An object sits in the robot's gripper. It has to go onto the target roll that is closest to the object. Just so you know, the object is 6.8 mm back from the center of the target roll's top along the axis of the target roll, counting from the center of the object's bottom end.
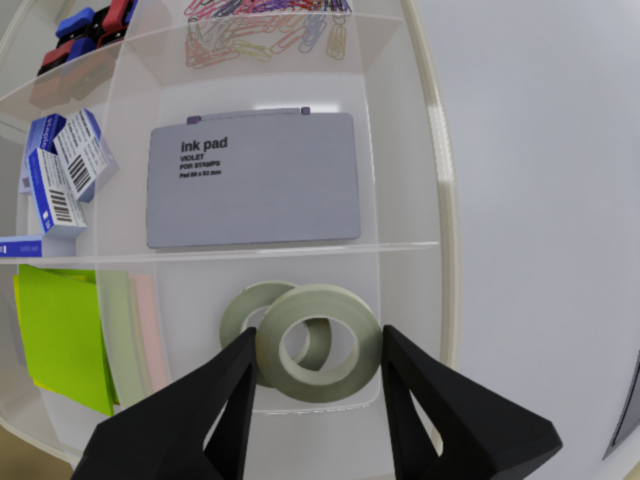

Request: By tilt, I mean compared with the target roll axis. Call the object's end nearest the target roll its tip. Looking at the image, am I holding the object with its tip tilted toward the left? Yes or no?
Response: No
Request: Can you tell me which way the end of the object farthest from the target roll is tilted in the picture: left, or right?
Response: Left
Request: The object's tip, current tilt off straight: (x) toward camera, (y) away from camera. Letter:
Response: x
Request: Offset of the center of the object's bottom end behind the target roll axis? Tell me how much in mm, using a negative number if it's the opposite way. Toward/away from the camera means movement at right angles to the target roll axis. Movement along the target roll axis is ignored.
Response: -1
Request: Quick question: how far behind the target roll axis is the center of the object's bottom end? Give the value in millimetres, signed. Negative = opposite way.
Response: -1
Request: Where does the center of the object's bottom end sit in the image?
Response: [319, 341]
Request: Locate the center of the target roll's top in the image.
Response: [274, 338]
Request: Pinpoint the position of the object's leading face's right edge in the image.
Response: [378, 341]
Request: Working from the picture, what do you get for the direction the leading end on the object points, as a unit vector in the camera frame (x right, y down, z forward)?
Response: [-0.01, -0.07, 1.00]
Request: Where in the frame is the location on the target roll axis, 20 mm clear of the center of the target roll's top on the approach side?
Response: [270, 355]
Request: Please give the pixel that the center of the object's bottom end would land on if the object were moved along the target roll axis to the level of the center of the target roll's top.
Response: [317, 336]
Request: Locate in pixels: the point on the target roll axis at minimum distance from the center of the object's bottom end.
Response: [273, 344]
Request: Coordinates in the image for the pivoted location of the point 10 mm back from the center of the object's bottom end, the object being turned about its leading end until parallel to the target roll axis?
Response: [320, 350]
